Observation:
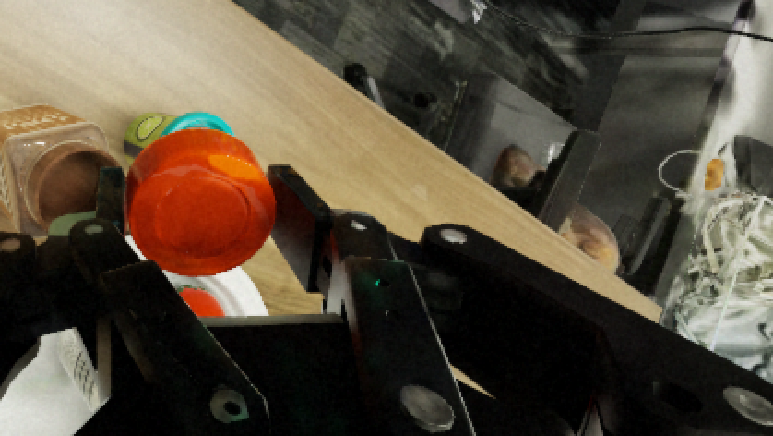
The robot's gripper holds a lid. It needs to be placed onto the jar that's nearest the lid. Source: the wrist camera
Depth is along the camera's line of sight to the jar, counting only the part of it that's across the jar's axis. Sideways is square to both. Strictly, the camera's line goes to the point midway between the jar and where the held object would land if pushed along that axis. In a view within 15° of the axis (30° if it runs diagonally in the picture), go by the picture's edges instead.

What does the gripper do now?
Tilt the lid's tail end 25.0° up in the image and 9.7° farther from the camera, pivoting on its leading end. Shift the lid 20.9 mm down in the image and 12.3 mm closer to the camera. Then guide it straight on.

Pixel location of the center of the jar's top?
(82, 196)

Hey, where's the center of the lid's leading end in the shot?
(193, 190)

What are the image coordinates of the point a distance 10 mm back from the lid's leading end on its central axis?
(199, 208)

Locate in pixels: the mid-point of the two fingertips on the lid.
(192, 190)

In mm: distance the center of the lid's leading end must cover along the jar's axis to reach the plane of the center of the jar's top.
41.6 mm

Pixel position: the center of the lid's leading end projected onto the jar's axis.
(131, 233)

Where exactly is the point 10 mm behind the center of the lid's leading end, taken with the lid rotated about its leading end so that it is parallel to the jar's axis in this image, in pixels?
(212, 199)

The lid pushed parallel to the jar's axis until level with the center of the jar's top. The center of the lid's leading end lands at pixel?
(135, 162)

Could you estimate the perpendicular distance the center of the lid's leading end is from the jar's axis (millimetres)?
24.2
